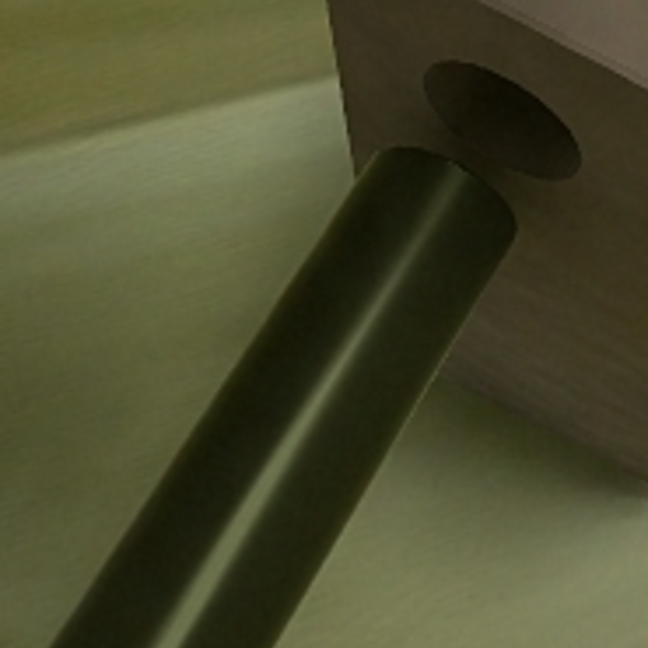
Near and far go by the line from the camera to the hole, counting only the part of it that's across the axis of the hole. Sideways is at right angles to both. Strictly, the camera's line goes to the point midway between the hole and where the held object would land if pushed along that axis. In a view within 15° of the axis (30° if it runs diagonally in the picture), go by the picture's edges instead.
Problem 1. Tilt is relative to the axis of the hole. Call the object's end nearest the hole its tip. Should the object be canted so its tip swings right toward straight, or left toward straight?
Right

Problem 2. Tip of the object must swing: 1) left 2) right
2

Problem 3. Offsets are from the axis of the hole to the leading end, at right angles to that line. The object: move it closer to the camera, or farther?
Closer

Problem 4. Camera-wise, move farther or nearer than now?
Nearer

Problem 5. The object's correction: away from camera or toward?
Toward the camera.

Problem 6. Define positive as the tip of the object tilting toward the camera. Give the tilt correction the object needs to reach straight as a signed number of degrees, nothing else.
5

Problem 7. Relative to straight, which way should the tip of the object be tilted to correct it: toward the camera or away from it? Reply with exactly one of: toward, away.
toward
